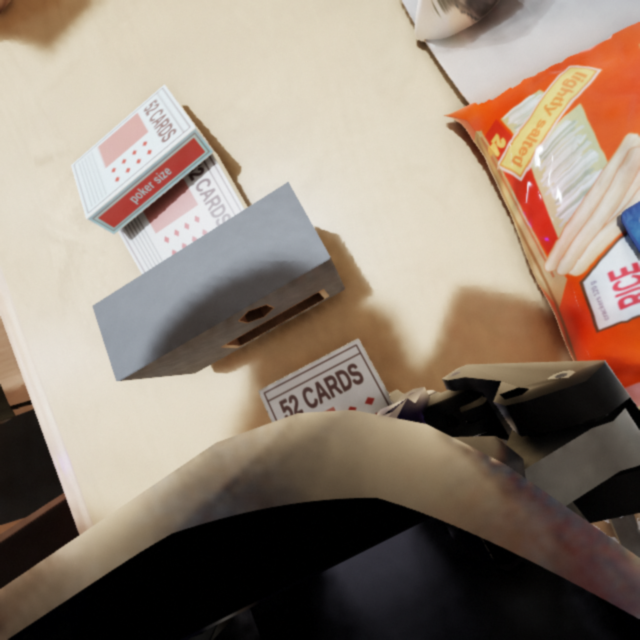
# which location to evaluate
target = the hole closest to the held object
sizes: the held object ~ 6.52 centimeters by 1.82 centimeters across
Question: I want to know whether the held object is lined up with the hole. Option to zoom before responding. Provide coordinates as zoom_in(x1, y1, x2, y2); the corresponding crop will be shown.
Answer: zoom_in(130, 200, 370, 440)
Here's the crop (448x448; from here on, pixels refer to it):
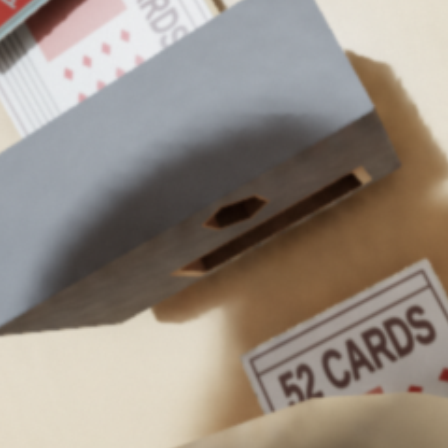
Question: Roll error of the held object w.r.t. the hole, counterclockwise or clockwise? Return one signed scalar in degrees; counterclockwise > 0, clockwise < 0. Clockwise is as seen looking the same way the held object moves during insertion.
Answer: -6
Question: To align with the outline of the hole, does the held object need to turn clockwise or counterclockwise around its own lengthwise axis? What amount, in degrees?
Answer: Counterclockwise, 6 deg
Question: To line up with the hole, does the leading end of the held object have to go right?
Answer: No
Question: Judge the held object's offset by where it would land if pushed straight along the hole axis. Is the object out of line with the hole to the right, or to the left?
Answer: right
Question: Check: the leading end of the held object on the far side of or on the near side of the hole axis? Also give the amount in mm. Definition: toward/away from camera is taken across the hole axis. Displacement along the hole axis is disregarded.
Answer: Can't tell exactly from this view: somewhere between 6.0 mm to the near side and 5.0 mm to the far side. A closer look or another angle would help.
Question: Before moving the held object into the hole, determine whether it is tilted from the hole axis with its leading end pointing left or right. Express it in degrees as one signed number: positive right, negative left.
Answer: 0
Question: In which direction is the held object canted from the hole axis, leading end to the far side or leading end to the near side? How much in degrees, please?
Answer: Near side, 1 deg
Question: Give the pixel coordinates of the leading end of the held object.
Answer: (335, 307)
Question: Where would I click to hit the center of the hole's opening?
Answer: (273, 225)
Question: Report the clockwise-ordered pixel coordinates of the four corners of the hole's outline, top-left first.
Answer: (178, 270), (352, 172), (363, 184), (206, 272)
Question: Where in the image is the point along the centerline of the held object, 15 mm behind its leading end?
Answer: (357, 349)
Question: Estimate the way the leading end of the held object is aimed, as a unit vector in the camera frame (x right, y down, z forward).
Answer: [-0.45, -0.87, 0.19]
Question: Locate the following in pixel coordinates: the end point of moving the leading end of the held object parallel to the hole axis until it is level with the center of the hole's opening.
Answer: (290, 215)
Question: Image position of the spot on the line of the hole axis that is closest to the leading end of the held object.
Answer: (317, 317)
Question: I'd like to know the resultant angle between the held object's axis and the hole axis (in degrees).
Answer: 1 deg
